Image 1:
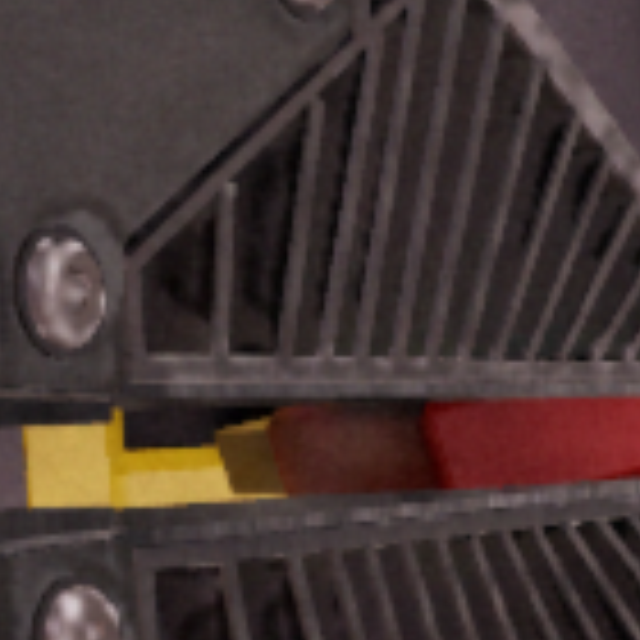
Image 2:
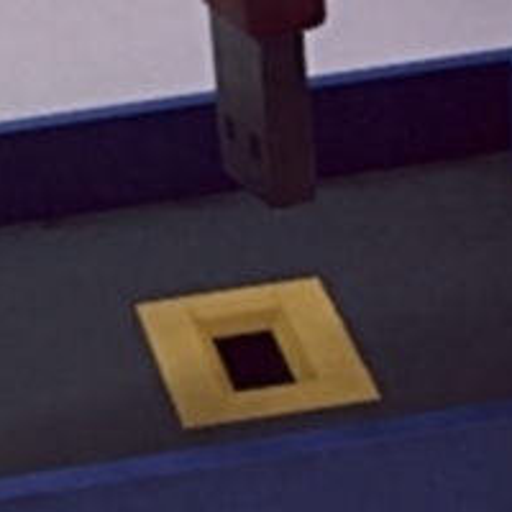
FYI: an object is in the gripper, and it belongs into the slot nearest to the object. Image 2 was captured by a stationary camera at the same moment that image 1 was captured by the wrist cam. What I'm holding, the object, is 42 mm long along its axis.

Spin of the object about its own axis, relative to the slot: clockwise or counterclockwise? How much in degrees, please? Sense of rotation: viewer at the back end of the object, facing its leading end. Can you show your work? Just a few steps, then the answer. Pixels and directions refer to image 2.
Across its leading end, its midline runs from (246, 192) to (291, 180)
Matched to the slot, that would run from (245, 190) to (293, 182)
So it's rolled about 12° counterclockwise
=> 12° counterclockwise
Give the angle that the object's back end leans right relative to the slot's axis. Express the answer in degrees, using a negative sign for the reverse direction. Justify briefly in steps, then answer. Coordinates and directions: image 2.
Leading end at (269, 186)
10 mm back along its center line: (260, 81)
If it were straight, that would be at (262, 81)
The difference has a component of 2.2 px left
At about 11.44 px/mm, that's 2.2 / 11.44 = 0.2 mm
Its back end leans asin(0.2 / 10) = 1° that way, so its leading end points right
=> -1
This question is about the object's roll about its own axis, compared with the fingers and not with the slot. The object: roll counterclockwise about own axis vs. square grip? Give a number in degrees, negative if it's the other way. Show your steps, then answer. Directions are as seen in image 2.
Across its leading end, its midline runs from (246, 192) to (291, 180)
Square in the fingers, that would run from (245, 190) to (293, 182)
So it's rolled about 13° counterclockwise
=> 13
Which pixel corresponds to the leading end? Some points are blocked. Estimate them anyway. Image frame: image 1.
(308, 441)
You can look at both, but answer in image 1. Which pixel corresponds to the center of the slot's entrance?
(226, 405)
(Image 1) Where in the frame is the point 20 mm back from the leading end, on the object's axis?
(423, 437)
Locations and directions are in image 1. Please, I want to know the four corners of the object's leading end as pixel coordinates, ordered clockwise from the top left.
(210, 431), (382, 388), (401, 449), (230, 495)
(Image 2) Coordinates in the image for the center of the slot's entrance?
(253, 349)
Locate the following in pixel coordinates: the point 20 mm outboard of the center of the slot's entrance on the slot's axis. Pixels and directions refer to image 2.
(240, 147)
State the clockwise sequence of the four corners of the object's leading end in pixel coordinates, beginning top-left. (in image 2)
(221, 171), (266, 159), (318, 202), (272, 214)
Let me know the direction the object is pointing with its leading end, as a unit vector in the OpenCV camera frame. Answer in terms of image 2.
[0.11, 0.85, 0.51]
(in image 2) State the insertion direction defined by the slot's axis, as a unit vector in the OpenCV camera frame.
[0.09, 0.85, 0.52]
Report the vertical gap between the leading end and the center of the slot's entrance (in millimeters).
15.8
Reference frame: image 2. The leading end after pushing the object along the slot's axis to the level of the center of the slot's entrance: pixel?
(279, 344)
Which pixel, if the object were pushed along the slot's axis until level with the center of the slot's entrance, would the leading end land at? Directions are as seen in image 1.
(230, 439)
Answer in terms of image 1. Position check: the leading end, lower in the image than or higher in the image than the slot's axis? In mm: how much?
2.4 mm lower
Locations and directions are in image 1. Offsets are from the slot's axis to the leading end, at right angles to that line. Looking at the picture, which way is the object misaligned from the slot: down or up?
Down
